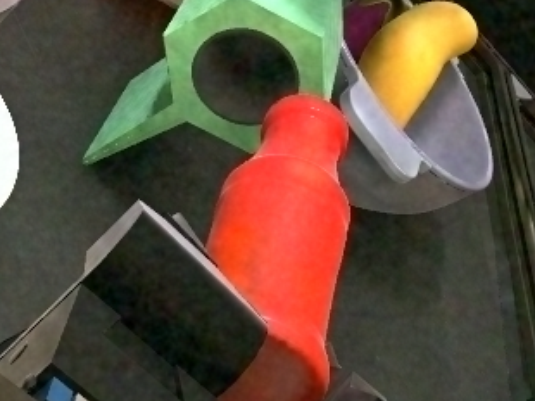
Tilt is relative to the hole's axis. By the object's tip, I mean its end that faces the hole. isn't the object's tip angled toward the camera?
yes
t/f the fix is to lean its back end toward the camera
true
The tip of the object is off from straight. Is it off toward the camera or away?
toward
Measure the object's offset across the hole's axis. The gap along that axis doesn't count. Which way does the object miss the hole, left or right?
right
